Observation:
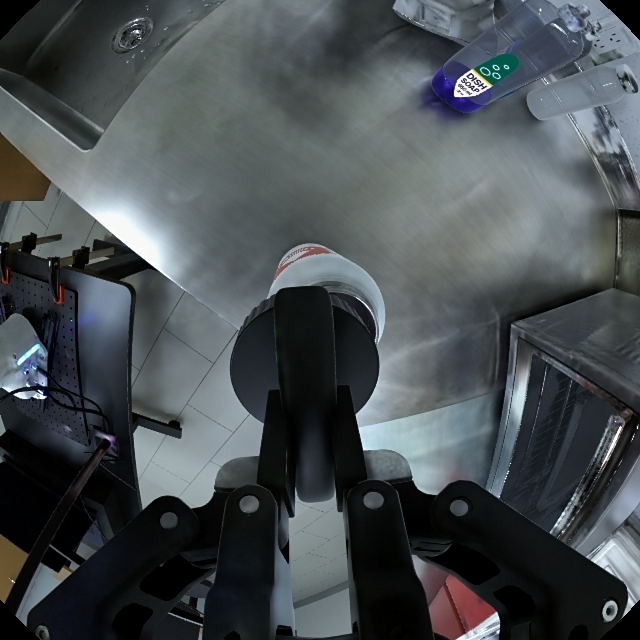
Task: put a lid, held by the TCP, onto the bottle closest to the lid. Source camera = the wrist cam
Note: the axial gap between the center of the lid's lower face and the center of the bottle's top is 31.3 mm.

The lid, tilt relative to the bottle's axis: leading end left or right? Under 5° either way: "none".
none
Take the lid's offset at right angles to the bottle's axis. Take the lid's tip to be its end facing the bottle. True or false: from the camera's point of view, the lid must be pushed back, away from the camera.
True
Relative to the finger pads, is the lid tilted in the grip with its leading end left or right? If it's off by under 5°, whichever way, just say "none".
none
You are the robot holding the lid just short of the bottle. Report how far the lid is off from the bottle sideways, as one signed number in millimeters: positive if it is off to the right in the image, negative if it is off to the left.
-18.1 mm
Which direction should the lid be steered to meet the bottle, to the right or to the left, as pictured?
It should be steered to the right.
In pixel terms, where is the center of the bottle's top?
[332, 336]
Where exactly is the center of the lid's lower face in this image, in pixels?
[303, 354]
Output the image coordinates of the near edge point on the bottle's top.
[322, 290]
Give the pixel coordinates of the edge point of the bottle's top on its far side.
[341, 377]
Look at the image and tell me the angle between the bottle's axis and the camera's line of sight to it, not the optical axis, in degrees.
22°
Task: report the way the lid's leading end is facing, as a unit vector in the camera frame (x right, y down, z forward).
[-0.09, -0.31, 0.95]
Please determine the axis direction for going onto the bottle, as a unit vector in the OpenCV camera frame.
[-0.09, -0.31, 0.95]
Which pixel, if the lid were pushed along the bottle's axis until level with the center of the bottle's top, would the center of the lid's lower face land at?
[301, 333]
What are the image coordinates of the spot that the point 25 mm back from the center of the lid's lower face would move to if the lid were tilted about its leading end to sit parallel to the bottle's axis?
[305, 378]
